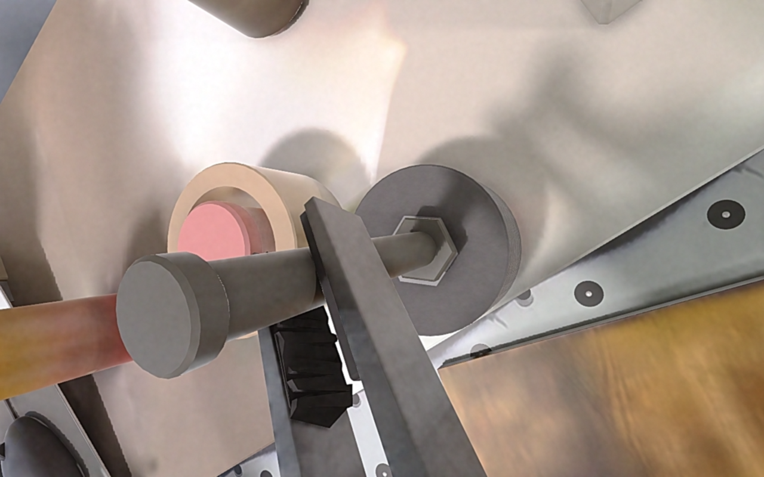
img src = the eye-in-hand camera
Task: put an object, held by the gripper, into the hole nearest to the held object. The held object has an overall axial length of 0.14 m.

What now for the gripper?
Swing the object's back end 3 degrees up in the image, pivoting on its leading end. Shift the object 0.8 mm down in the image and 4.9 mm away from the camera. Then push it straight in.
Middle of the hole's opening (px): [419, 250]
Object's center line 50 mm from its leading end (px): [380, 258]
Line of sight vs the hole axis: 21 degrees
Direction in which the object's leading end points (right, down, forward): [0.43, -0.05, 0.90]
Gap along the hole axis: 6.6 mm
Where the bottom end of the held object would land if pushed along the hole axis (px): [428, 247]
